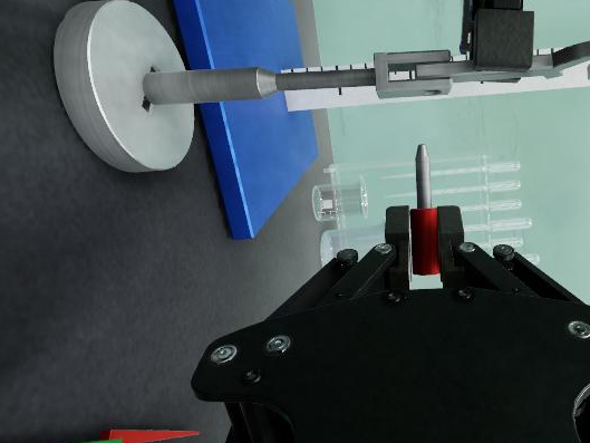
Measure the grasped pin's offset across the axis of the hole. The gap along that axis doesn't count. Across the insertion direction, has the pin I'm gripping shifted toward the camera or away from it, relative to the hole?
It has shifted toward the camera.

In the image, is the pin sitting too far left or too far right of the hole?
Left

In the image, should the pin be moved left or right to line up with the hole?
Right

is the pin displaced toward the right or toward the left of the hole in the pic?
toward the left
